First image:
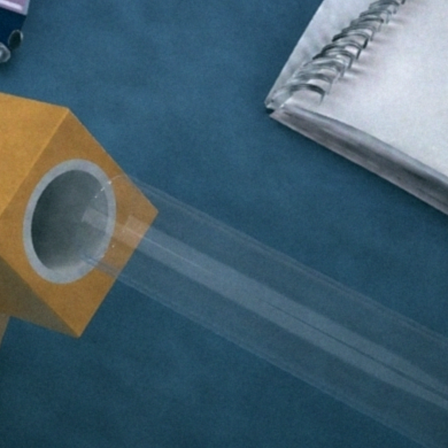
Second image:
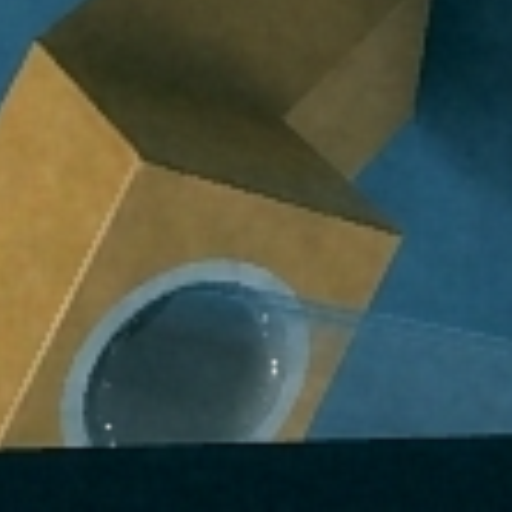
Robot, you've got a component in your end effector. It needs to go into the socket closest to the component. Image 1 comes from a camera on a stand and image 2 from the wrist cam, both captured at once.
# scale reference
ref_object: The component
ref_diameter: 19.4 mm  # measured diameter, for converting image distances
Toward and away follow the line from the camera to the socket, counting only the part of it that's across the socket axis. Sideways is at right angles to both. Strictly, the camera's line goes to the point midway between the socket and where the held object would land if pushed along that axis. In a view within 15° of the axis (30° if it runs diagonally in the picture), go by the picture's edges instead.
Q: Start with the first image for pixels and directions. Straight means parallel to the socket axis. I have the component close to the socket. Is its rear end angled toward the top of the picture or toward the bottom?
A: Bottom
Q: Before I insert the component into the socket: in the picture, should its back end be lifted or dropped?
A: Lifted
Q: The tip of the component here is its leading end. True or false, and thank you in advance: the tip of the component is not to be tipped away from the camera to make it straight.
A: False
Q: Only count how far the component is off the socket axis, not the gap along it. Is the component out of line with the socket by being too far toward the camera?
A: No
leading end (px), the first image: [105, 217]
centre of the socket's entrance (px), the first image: [70, 221]
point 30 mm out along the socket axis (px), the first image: [177, 251]
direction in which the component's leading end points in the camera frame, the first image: [-0.78, -0.41, 0.47]
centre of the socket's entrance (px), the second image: [189, 381]
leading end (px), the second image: [187, 384]
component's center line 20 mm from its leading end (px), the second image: [313, 417]
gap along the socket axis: 5.8 mm
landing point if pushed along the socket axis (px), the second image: [165, 355]
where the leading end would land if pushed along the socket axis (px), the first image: [85, 211]
